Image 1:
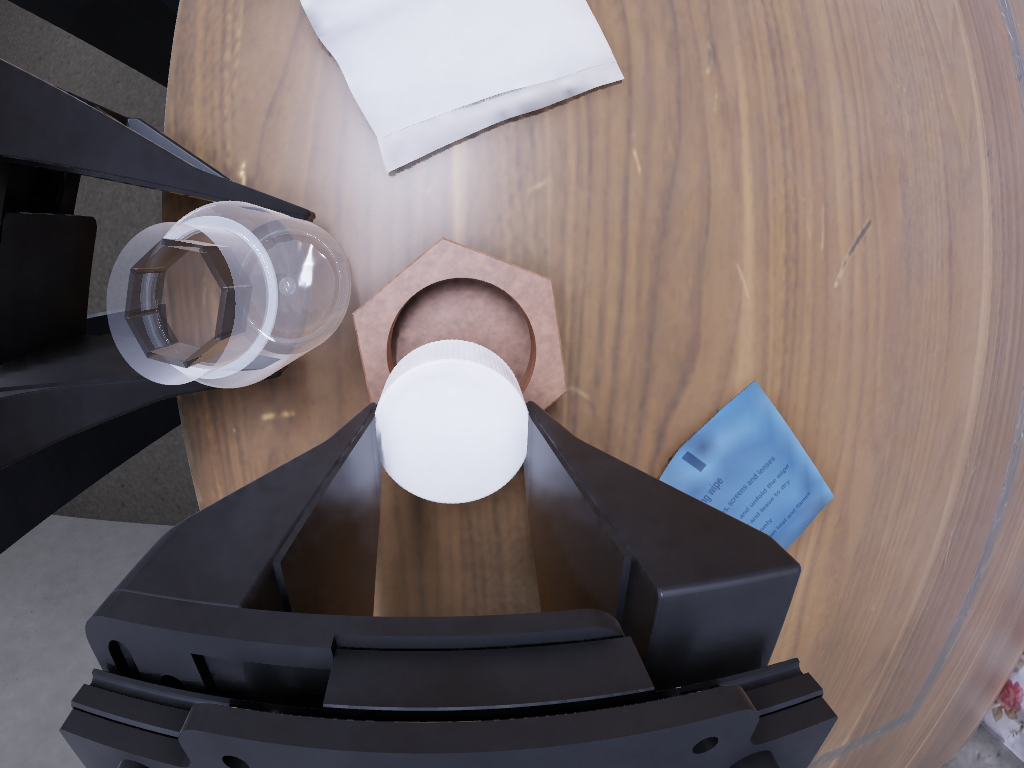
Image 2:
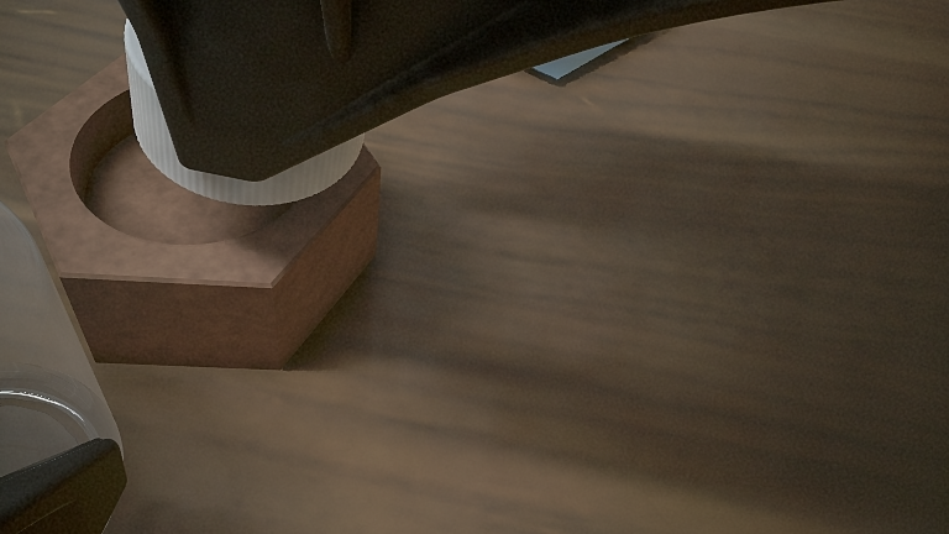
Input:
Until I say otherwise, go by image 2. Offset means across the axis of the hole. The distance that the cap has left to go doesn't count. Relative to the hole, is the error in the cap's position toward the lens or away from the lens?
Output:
Toward the lens

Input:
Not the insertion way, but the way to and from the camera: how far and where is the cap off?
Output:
7.4 mm too close to the camera

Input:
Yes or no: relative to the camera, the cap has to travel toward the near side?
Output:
No

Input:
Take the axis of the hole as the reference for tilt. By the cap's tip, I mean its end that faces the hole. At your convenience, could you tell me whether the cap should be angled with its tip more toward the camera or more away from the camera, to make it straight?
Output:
Toward

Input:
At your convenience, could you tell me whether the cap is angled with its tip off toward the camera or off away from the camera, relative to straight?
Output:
Away

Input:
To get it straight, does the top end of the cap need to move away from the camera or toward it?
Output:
Away

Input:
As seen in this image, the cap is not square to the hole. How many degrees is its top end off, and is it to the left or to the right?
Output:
5 degrees, to the right

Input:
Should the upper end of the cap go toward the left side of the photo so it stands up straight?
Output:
Yes

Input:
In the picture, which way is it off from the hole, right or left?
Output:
right
